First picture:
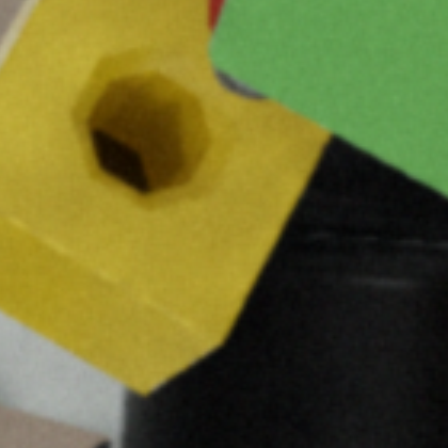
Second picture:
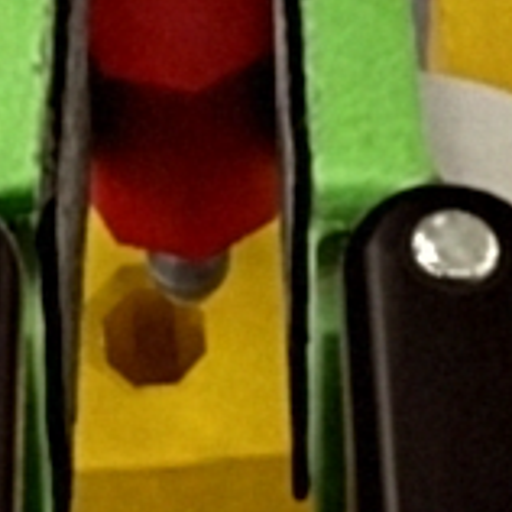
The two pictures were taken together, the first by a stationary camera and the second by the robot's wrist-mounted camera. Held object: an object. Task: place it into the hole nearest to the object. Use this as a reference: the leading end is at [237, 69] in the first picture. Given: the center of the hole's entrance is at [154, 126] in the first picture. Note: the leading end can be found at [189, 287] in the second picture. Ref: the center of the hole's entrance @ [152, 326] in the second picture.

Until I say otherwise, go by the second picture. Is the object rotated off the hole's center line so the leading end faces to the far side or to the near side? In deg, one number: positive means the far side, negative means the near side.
1

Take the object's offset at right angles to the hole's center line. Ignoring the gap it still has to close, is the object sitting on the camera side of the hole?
Yes

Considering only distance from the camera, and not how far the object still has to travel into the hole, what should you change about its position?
Move it farther from the camera
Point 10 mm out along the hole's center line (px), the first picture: [193, 87]
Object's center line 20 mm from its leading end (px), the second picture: [183, 142]
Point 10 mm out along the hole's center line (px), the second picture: [146, 258]
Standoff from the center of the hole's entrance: 8.9 mm
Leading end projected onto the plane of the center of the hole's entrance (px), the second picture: [194, 348]
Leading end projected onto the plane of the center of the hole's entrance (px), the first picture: [201, 104]
